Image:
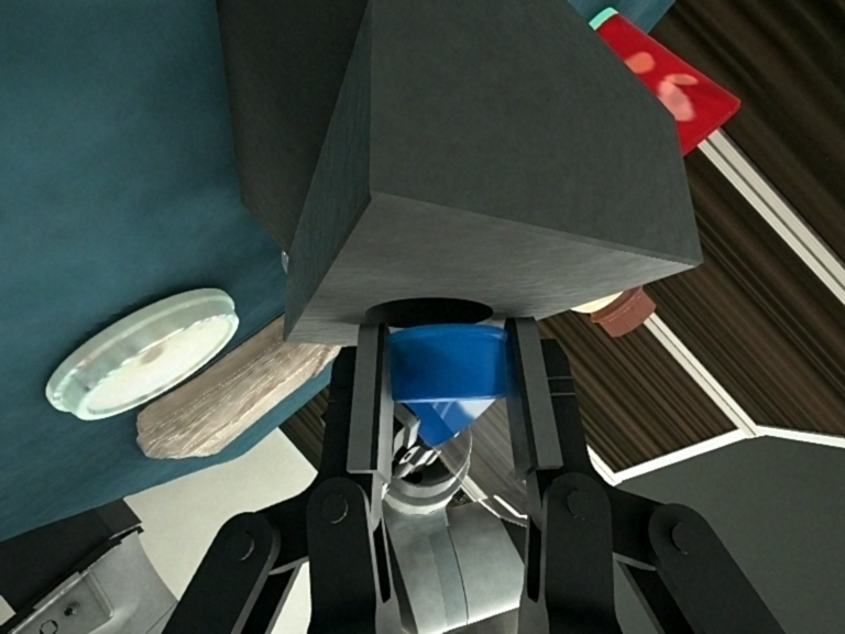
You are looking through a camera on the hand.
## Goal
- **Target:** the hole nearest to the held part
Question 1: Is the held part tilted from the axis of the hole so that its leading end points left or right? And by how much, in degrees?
0°
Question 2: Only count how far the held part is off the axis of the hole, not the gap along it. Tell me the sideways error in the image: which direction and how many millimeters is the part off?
Right, 5 mm
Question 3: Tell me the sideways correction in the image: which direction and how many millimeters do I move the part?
Left, 5 mm
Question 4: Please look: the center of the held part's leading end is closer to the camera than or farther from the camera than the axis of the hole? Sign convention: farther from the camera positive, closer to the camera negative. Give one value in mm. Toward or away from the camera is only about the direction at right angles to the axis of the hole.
2
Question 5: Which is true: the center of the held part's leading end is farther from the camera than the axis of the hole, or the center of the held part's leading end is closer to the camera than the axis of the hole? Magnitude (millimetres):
2 mm farther
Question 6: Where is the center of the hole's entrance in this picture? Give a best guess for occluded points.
(429, 315)
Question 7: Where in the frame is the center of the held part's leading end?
(446, 334)
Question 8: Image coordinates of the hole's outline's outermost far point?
(430, 329)
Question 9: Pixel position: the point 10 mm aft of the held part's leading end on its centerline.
(448, 371)
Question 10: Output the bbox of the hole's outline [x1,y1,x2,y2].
[364, 297, 493, 329]
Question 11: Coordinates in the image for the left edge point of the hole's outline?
(365, 317)
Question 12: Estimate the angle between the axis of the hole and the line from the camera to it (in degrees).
76
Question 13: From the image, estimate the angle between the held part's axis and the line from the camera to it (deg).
78
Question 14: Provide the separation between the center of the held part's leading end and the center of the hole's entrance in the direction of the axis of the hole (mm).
5
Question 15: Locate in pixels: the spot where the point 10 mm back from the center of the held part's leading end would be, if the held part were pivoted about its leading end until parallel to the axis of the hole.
(448, 371)
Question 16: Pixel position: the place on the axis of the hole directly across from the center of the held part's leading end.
(429, 333)
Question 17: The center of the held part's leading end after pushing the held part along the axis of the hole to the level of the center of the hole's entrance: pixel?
(446, 317)
